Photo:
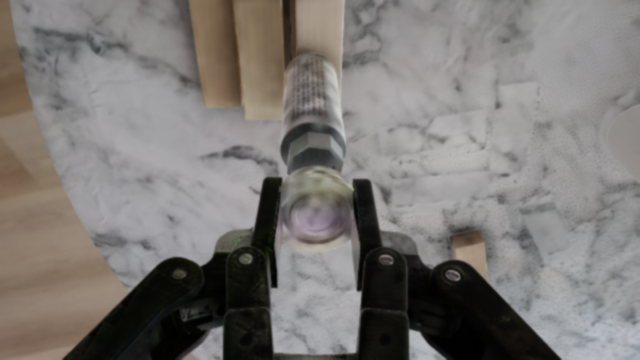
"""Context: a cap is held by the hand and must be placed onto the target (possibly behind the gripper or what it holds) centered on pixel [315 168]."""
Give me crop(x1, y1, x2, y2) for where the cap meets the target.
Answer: crop(260, 110, 410, 260)
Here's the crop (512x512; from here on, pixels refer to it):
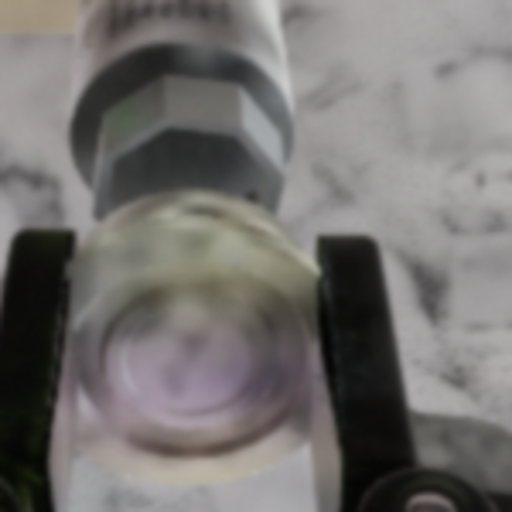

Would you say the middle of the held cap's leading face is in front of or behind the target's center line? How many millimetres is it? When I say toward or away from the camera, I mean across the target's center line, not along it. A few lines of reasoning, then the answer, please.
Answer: Leading end at (190, 294), target at (188, 198)
Gap along the axis ≈ 15.1 mm
Pushed straight on, it lands at (187, 215)
Its miss has a component of 17.2 px away from the viewer
Scale that way ≈ 6.66 px/mm
Offset = 17.2 / 6.66 = 2.6 mm
So: behind, 2.6 mm

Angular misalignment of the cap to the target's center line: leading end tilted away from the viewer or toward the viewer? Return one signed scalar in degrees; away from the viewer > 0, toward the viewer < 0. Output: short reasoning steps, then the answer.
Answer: If it were straight, the cap would be seen about 39° from end-on
It's seen about 36° from end-on
Its back end leans 39 - 36 = 3° toward the viewer, so its leading end points away from the viewer
So: 3

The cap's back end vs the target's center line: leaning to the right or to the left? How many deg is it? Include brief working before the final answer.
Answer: Leading end at (190, 294)
10 mm back along its center line: (190, 347)
If it were straight, that would be at (192, 352)
The difference has a component of 2.1 px to the left
At about 9.18 px/mm, that's 2.1 / 9.18 = 0.2 mm
Its back end leans asin(0.2 / 10) = 1° that way, so its leading end points to the right
So: left, 1 deg

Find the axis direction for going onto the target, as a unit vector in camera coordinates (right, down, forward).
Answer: [-0.03, -0.61, 0.79]

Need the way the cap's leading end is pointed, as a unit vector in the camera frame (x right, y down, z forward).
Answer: [-0.01, -0.56, 0.83]
